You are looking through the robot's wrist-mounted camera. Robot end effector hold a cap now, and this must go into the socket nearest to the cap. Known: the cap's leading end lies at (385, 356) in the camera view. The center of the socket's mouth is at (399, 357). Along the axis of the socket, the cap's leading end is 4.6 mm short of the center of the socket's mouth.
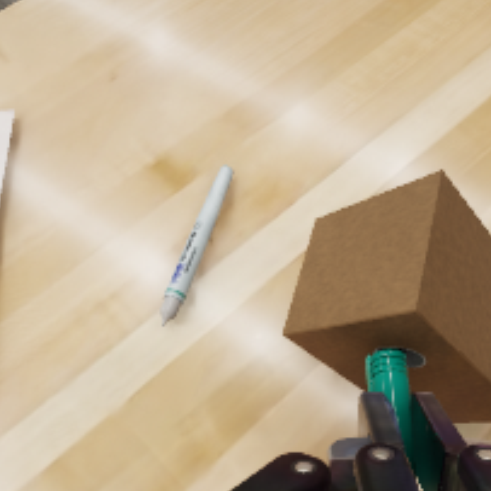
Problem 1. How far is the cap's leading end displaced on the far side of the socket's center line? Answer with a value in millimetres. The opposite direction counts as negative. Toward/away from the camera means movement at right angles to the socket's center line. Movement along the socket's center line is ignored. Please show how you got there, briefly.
Leading end at (385, 356), socket at (399, 357)
Gap along the axis ≈ 4.6 mm
Pushed straight in, it lands at (387, 344)
Its miss has a component of 10.2 px toward the camera
Scale that way ≈ 1.23 px/mm
Offset = 10.2 / 1.23 = 8.3 mm
=> -8.3

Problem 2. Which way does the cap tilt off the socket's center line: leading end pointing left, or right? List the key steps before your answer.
Leading end at (385, 356)
10 mm back along its center line: (388, 384)
If it were straight, that would be at (379, 383)
The difference has a component of 8.5 px right
At about 3.08 px/mm, that's 8.5 / 3.08 = 2.8 mm
Its rear end leans asin(2.8 / 10) = 16° that way, so its leading end points left
=> Left

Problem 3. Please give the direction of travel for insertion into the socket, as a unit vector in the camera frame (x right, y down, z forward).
[0.25, -0.90, 0.36]
